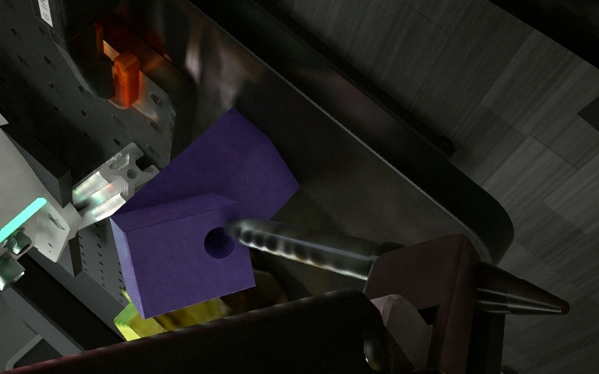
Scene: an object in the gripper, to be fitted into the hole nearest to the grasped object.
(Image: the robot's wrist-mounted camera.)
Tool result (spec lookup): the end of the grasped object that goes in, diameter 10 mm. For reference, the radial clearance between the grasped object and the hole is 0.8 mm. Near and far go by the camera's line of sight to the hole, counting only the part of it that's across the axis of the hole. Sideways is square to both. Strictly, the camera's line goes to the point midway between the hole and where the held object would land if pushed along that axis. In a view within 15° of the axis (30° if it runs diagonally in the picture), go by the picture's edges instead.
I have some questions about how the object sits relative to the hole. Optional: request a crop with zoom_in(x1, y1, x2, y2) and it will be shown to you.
zoom_in(180, 190, 280, 290)
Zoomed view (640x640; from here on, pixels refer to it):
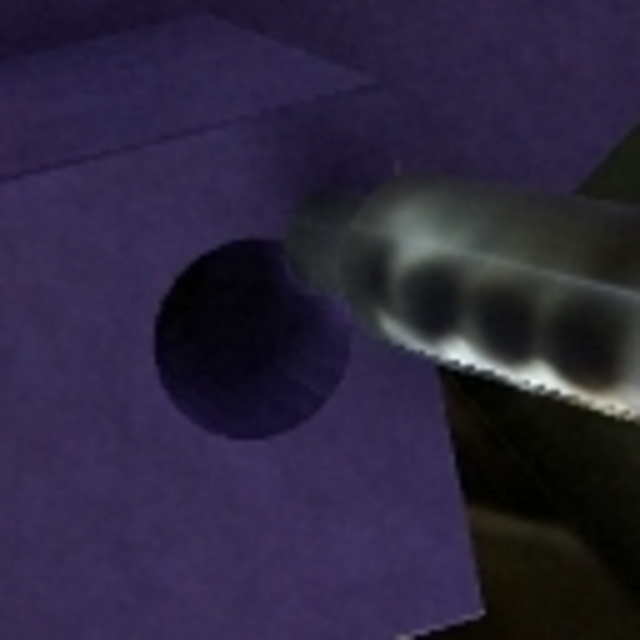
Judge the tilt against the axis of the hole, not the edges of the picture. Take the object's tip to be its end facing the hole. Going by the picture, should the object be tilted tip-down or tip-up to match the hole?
tip-up
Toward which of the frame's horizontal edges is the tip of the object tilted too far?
Toward the bottom edge
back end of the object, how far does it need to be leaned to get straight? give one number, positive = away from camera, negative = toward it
-3°
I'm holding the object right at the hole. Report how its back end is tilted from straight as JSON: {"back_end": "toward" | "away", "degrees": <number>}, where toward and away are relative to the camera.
{"back_end": "away", "degrees": 3}
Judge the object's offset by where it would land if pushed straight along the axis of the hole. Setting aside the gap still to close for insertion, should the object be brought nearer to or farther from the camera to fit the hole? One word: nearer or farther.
nearer
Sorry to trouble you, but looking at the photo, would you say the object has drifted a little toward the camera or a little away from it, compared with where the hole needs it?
away
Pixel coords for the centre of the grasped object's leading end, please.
(334, 240)
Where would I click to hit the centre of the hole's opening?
(253, 339)
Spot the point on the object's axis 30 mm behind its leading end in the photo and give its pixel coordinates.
(563, 296)
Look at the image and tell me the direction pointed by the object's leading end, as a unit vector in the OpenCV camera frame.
[-0.47, -0.04, 0.88]
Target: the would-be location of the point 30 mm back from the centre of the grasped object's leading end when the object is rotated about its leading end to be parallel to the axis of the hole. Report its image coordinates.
(514, 334)
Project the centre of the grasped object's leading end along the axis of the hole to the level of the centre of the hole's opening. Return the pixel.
(325, 236)
